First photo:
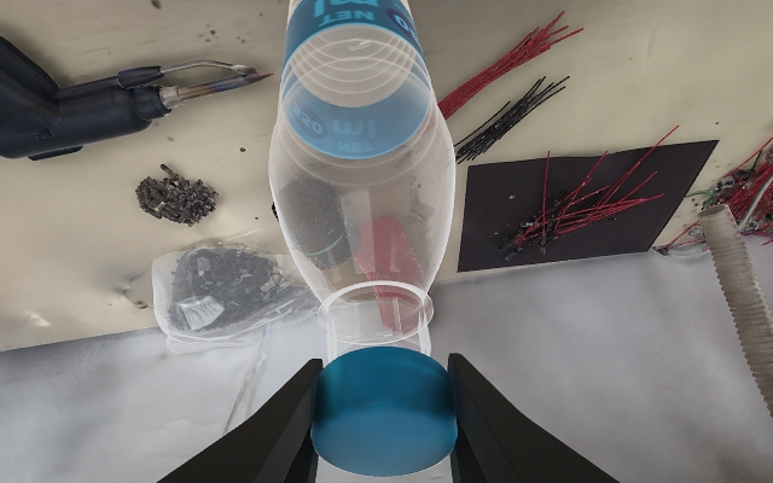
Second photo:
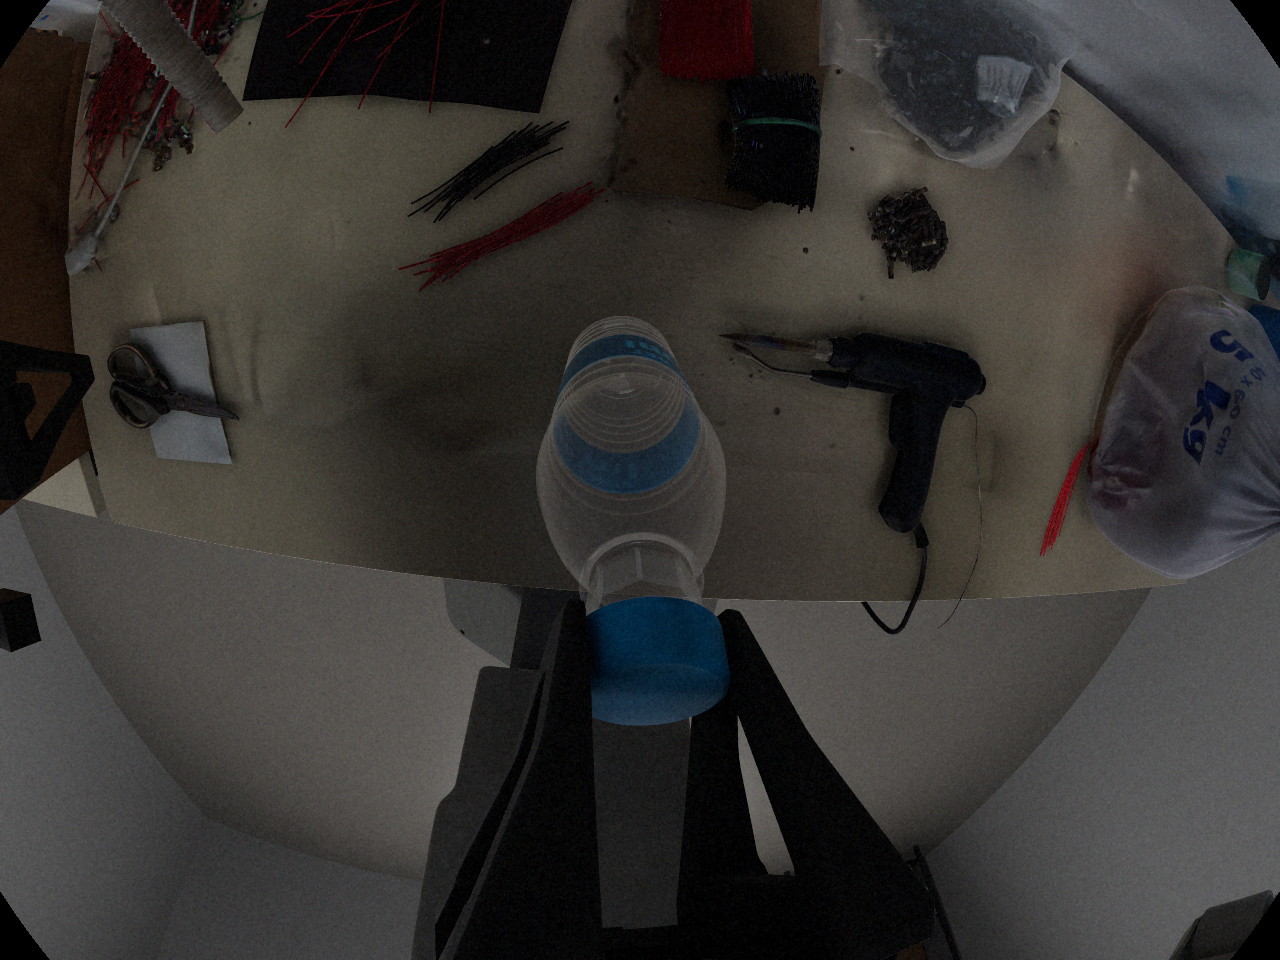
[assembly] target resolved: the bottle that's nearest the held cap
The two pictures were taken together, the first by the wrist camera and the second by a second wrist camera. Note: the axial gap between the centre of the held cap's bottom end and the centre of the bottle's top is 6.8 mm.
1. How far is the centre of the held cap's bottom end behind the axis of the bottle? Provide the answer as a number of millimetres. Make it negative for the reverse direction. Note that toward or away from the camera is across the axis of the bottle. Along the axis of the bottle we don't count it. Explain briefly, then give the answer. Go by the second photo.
The second photo: leading end at (646, 639), bottle at (645, 621)
The first photo: leading end at (384, 388), bottle at (379, 361)
Let g be the gap along the axis, d the offset away from the second photo's camera, and s the offset to the right in the second photo
s ≈ -0.1 mm
In the second photo it looks 4.1 mm out along the axis: 0.68 g + 0.73 d = 4.1
In the first photo it looks 6.5 mm out along the axis: 0.91 g - 0.39 d + 0.15 s = 6.5
Solving: g = 6.8 mm, d = -0.8 mm
So: -0.8

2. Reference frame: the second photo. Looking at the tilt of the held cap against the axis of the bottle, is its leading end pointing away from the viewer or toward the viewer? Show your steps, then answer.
If it were straight, the held cap would be seen about 45° from end-on
It's seen about 58° from end-on
Its rear end leans 58 - 45 = 13° away from the viewer, so its leading end points toward the viewer
So: toward
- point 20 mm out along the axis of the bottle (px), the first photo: (387, 445)
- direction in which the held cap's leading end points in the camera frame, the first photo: [-0.01, -0.61, 0.79]
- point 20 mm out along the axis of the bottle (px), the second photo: (652, 688)
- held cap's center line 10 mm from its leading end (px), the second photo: (650, 680)
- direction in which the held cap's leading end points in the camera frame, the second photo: [-0.07, -0.65, 0.75]
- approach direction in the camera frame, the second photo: [-0.06, -0.46, 0.88]
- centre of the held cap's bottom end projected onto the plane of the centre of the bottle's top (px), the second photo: (644, 618)
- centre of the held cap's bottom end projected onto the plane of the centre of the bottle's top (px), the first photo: (381, 362)

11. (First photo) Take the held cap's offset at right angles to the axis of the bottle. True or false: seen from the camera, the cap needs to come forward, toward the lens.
True

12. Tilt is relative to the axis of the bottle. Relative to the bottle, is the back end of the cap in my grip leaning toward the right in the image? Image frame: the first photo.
No

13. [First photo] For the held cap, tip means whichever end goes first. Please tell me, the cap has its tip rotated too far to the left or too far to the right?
Too far to the right.
